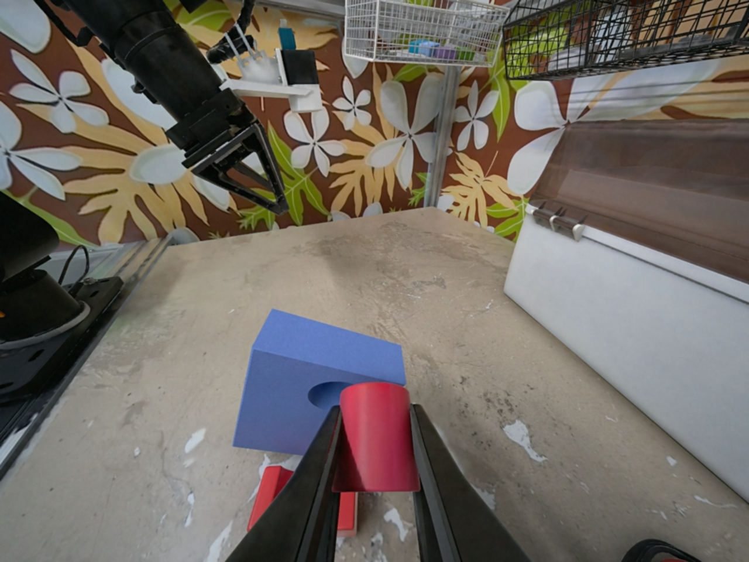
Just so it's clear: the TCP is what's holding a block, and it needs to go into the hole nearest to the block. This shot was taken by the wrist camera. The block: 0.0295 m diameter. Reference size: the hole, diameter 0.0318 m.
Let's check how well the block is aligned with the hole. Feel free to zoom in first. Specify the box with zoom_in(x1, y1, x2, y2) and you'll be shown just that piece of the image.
zoom_in(190, 232, 520, 562)
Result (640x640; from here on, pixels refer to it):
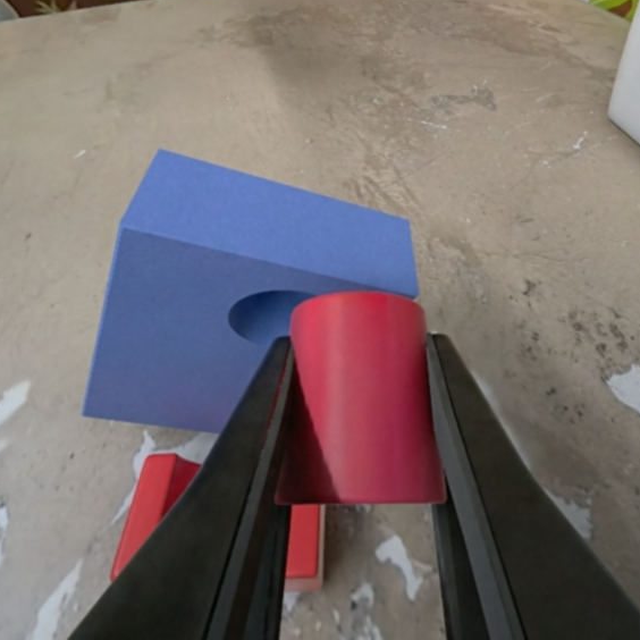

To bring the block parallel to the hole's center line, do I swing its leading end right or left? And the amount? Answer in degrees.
0°

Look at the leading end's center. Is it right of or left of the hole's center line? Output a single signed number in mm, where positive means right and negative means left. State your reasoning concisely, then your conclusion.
Leading end at (358, 314), hole at (286, 321)
Gap along the axis ≈ 11.3 mm
Pushed straight in, it lands at (357, 267)
Its miss has a component of 67.9 px right
Scale that way ≈ 3.87 px/mm
Offset = 67.9 / 3.87 = 17.5 mm
So: +17.5

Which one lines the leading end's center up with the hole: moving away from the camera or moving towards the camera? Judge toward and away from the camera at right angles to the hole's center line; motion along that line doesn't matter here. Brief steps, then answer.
Leading end at (358, 314), hole at (286, 321)
Gap along the axis ≈ 11.3 mm
Pushed straight in, it lands at (357, 267)
Its miss has a component of 56.0 px towards the camera
Scale that way ≈ 2.1 px/mm
Offset = 56.0 / 2.1 = 26.7 mm
So: away

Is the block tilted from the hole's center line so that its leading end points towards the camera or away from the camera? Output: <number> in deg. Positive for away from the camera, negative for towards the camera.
-11

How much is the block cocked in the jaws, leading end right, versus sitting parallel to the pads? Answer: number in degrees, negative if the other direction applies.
0
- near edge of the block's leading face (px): (365, 289)
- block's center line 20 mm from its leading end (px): (360, 428)
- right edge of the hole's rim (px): (344, 323)
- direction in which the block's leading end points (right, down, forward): [-0.01, -0.72, 0.69]
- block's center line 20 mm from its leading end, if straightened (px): (361, 423)
